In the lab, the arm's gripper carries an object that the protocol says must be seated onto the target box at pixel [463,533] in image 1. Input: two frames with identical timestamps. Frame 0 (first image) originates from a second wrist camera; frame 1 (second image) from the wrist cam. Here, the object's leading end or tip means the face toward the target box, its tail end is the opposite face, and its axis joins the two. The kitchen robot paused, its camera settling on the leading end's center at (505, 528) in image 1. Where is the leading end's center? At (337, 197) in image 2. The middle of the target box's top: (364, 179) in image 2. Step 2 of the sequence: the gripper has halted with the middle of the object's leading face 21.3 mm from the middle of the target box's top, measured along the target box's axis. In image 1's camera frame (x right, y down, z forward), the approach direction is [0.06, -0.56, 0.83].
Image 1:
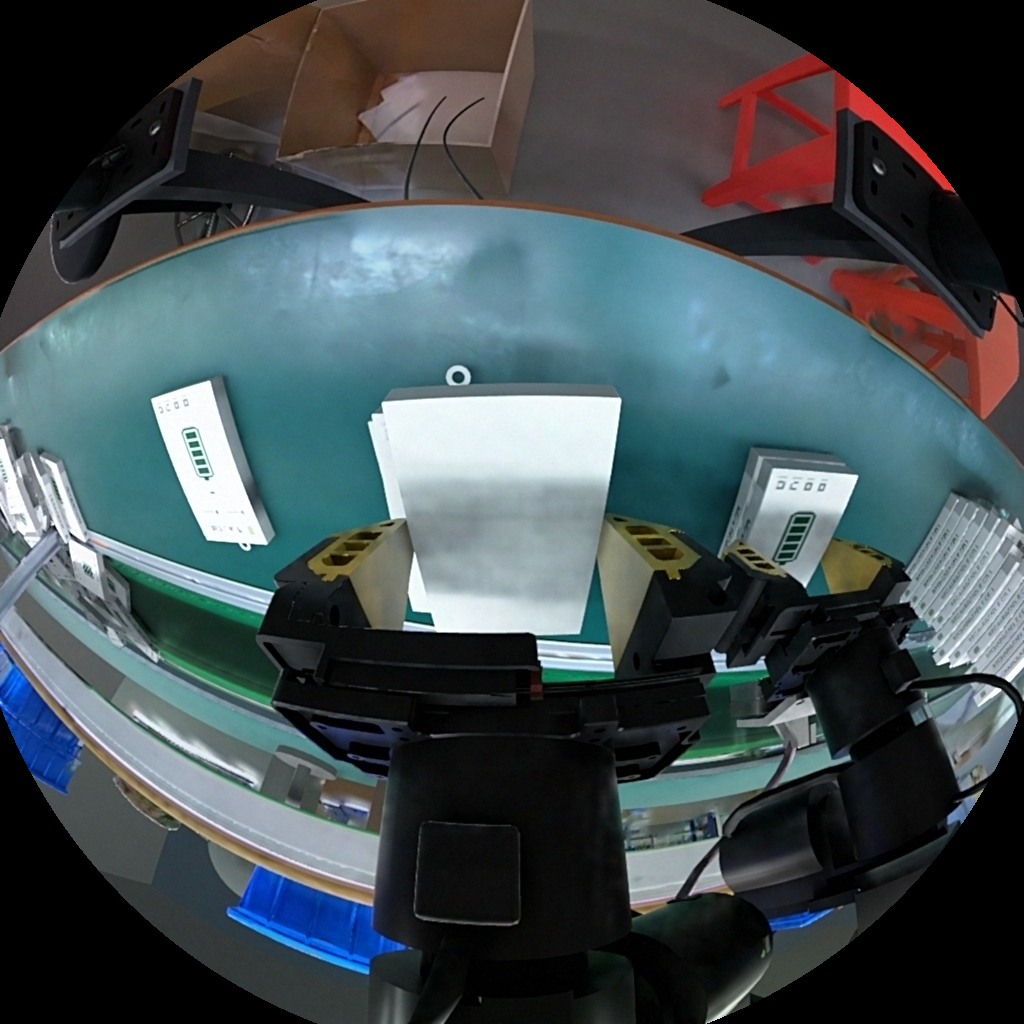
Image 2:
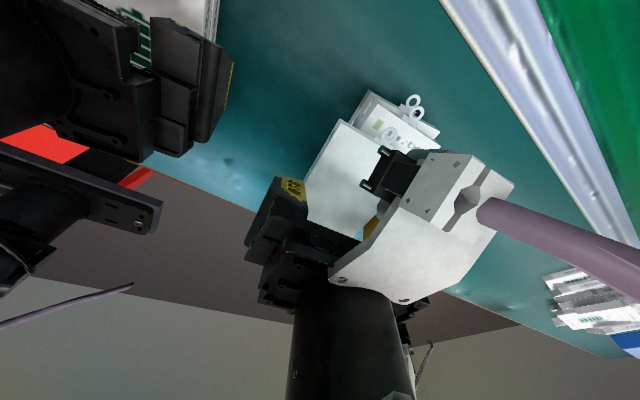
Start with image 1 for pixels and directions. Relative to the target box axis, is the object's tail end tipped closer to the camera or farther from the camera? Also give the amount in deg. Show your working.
If it were straight, the object would be seen about 37° from end-on
It's seen about 41° from end-on
Its tail end leans 41 - 37 = 4° farther from the camera, so its leading end points closer to the camera
So: 4° farther
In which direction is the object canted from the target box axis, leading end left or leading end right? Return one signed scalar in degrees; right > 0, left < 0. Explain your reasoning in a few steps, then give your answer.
Leading end at (505, 528)
10 mm back along its center line: (505, 544)
If it were straight, that would be at (503, 542)
The difference has a component of 1.7 px right
At about 2.39 px/mm, that's 1.7 / 2.39 = 0.7 mm
Its tail end leans asin(0.7 / 10) = 4° that way, so its leading end points left
So: -4
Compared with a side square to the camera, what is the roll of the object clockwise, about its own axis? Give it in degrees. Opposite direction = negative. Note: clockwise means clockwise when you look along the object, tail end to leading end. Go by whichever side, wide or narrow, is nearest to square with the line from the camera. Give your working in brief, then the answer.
Across its leading end, its midline runs from (418, 528) to (593, 527)
Square to the camera, that would run from (418, 525) to (592, 530)
So it's rolled about 3° counterclockwise
So: -3
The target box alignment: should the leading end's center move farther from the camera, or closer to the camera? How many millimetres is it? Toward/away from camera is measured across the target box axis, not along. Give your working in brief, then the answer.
Image 1: leading end at (505, 528), target box at (463, 533)
Image 2: leading end at (337, 197), target box at (364, 179)
Let g be the gap along the axis, d the offset away from image 1's camera, and s the offset to the right in image 1
s ≈ 19.4 mm
In image 1 it looks -7.1 mm out along the axis: 0.63 g + 0.78 d - 0.06 s = -7.1
In image 2 it looks 8.9 mm out along the axis: 0.63 g - 0.35 d - 0.69 s = 8.9
Solving: g = 21.5 mm, d = -25.0 mm
So: 25.0 mm farther
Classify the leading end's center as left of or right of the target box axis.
right
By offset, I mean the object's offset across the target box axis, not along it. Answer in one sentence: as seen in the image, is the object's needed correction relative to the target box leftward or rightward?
Its needed correction is leftward.
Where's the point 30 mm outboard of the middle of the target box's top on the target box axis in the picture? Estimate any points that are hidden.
(452, 572)
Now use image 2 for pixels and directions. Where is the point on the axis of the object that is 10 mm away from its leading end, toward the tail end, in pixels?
(338, 203)
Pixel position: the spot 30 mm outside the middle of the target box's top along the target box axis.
(370, 198)
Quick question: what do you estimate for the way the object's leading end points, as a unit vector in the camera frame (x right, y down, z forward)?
[0.00, -0.61, 0.79]
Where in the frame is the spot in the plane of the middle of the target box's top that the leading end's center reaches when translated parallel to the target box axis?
(335, 184)
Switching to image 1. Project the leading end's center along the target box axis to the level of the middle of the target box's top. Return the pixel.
(508, 502)
